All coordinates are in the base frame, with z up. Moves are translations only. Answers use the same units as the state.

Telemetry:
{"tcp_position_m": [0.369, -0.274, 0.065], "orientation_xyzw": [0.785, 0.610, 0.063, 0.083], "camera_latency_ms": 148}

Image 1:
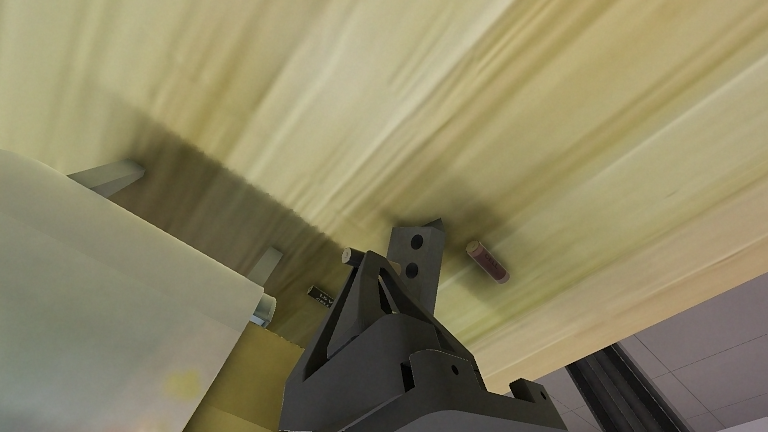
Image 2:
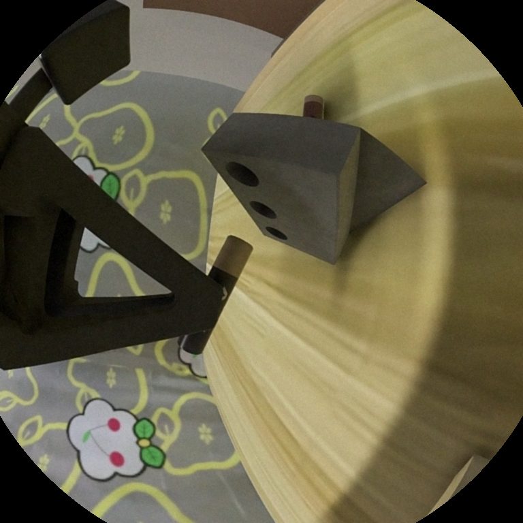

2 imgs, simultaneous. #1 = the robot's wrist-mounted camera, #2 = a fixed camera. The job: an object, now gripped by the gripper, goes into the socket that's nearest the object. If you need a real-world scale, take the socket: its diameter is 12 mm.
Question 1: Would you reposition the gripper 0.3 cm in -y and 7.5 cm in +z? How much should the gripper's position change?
[0.000, -0.003, 0.075]
